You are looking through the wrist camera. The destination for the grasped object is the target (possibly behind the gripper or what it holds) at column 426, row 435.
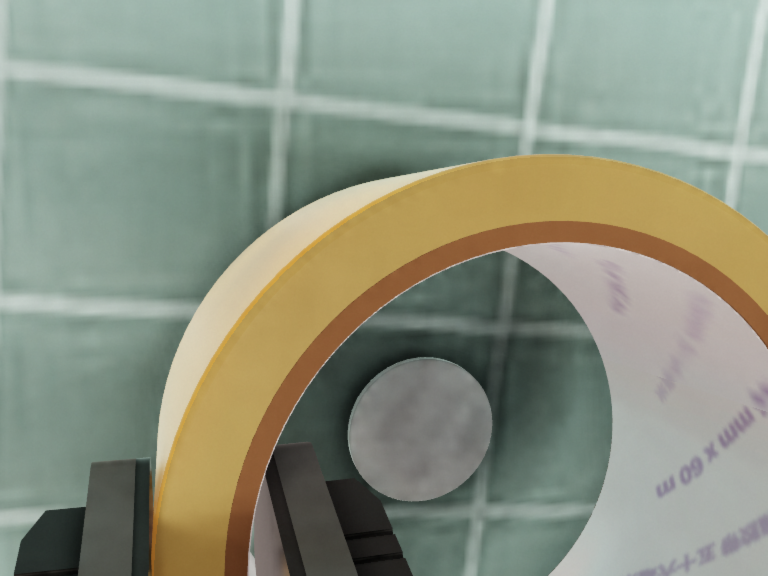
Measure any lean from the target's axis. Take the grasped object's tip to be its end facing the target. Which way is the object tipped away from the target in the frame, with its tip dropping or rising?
dropping
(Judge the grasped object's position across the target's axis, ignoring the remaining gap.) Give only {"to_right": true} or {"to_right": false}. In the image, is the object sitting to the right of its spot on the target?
{"to_right": false}
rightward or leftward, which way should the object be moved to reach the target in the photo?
rightward
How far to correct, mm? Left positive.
-2.0 mm
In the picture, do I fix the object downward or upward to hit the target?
Fix it downward in the picture.
